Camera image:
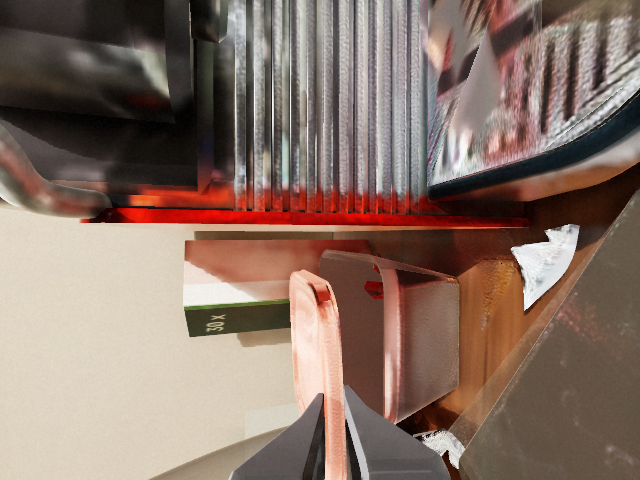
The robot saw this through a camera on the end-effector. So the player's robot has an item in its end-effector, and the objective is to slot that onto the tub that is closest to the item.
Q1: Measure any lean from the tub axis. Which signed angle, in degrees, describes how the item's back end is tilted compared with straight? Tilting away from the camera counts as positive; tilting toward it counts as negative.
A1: +7°
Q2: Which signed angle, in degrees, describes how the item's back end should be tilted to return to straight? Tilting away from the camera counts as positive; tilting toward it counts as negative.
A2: -7°
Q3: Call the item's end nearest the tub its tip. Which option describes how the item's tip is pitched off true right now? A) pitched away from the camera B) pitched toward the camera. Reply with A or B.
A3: B
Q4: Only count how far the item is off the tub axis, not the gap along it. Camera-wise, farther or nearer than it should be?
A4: Farther
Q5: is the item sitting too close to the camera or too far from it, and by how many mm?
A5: too far from the camera, 7.3 mm
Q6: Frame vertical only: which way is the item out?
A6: Toward the bottom
